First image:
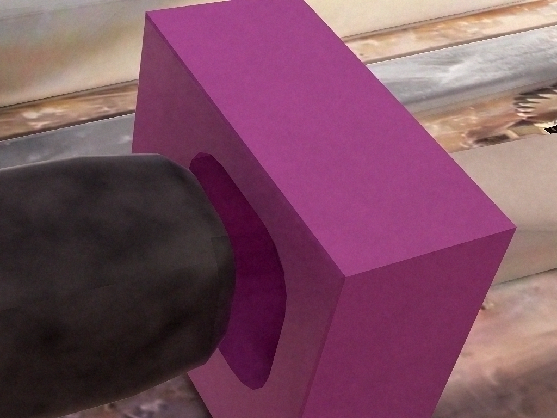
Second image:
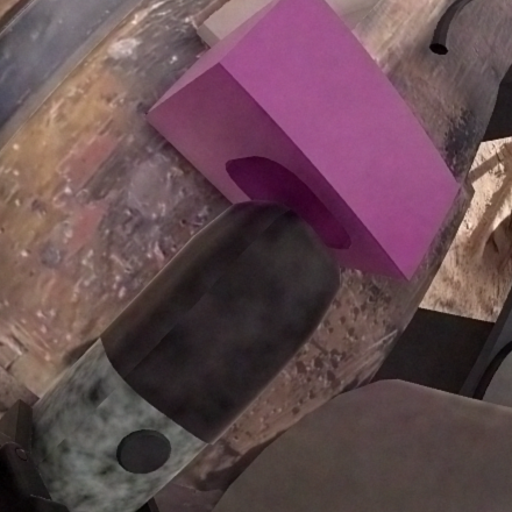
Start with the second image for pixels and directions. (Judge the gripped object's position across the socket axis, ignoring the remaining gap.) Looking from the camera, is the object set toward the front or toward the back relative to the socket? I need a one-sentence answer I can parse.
It is set toward the front.
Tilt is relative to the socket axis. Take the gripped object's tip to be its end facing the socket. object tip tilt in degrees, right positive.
4
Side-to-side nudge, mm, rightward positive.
-11 mm
